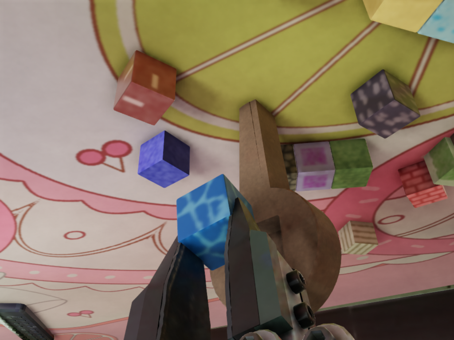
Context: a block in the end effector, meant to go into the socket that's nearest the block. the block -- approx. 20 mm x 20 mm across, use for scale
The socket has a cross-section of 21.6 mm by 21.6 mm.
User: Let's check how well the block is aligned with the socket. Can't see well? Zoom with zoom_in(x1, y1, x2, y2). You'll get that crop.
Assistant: zoom_in(140, 130, 320, 310)
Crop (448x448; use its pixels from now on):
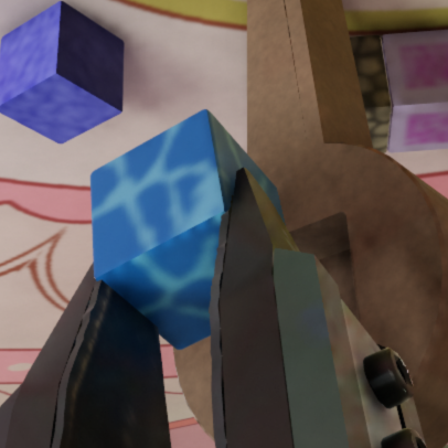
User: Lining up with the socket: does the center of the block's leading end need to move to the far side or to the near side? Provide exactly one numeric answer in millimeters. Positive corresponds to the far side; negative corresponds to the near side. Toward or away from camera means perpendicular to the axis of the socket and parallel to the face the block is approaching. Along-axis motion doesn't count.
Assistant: +3
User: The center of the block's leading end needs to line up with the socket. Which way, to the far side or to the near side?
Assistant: Far side
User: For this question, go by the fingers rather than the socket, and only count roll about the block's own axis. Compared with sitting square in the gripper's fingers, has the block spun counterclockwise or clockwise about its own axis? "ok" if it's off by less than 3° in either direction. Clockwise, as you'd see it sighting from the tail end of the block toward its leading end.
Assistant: ok
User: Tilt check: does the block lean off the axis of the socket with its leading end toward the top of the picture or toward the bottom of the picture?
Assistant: Down
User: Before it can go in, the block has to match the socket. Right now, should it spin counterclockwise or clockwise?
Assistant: clockwise
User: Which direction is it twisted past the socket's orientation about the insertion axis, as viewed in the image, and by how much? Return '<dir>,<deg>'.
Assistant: counterclockwise,13
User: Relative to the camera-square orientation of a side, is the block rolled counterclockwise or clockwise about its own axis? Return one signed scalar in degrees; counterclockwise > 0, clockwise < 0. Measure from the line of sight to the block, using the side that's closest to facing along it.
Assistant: -26
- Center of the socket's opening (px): (295, 293)
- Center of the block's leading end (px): (230, 267)
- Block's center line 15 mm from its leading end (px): (172, 210)
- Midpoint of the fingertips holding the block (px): (189, 214)
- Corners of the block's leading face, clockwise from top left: (166, 246), (278, 187), (304, 292), (178, 354)
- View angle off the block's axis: 46°
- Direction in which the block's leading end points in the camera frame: [0.53, 0.61, 0.59]
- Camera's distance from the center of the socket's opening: 16.2 cm
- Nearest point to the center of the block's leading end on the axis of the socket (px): (220, 255)
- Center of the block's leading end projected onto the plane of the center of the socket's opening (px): (305, 305)
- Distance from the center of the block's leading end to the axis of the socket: 3 mm
